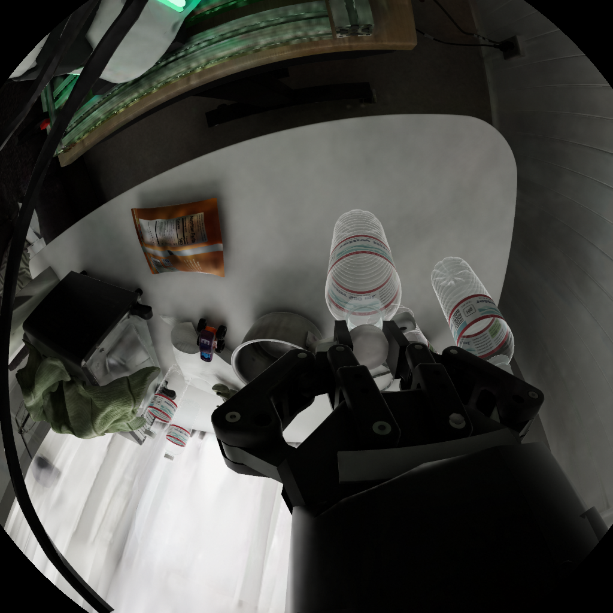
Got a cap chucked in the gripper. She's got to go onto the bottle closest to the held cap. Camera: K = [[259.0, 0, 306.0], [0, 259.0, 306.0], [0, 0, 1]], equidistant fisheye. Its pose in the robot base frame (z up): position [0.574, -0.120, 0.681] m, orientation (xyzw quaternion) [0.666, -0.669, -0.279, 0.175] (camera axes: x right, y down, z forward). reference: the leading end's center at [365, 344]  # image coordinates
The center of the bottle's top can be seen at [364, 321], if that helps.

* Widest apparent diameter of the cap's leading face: 43 px
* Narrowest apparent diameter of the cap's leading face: 37 px
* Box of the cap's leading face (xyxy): [343, 324, 385, 362]
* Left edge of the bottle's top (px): [344, 322]
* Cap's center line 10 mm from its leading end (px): [367, 351]
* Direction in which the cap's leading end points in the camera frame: [0.03, -0.31, 0.95]
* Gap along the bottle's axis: 22.1 mm
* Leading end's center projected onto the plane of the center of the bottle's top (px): [364, 321]
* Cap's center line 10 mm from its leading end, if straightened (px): [365, 355]

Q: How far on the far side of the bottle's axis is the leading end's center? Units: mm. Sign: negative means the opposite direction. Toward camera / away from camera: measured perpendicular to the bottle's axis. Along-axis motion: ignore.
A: -0.2

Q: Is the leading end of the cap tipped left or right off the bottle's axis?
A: Left

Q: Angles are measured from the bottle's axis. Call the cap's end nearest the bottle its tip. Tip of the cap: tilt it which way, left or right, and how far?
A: 9° to the right

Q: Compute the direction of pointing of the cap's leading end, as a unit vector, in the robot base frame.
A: [-0.33, 0.12, -0.94]

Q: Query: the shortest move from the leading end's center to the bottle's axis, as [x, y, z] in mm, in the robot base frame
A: [-0.1, -0.7, 0.0]

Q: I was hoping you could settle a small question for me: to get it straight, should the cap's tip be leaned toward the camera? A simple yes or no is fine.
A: Yes

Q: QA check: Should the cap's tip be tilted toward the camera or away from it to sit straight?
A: The tip should be tilted 18° toward the camera.

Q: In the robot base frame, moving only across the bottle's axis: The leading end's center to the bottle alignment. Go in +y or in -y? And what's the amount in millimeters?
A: -y, 0.7 mm
